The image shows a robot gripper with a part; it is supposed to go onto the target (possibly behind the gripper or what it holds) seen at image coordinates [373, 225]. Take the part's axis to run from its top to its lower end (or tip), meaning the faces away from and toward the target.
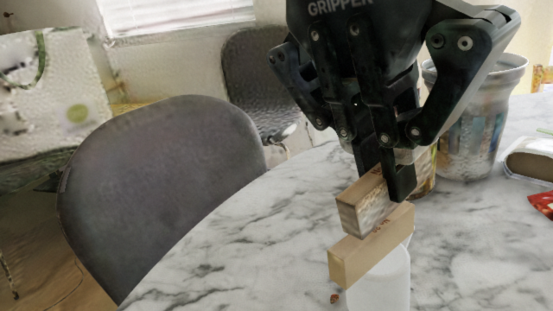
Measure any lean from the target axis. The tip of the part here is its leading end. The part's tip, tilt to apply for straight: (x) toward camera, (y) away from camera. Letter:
x

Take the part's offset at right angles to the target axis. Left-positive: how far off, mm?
-10.8 mm

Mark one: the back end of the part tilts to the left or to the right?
left

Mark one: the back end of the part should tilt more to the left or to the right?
right

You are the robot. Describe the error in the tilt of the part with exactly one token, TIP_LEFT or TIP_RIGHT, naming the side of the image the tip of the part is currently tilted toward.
TIP_RIGHT

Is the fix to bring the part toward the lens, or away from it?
Away from the lens, 2.3 mm.

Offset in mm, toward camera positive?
2.3 mm
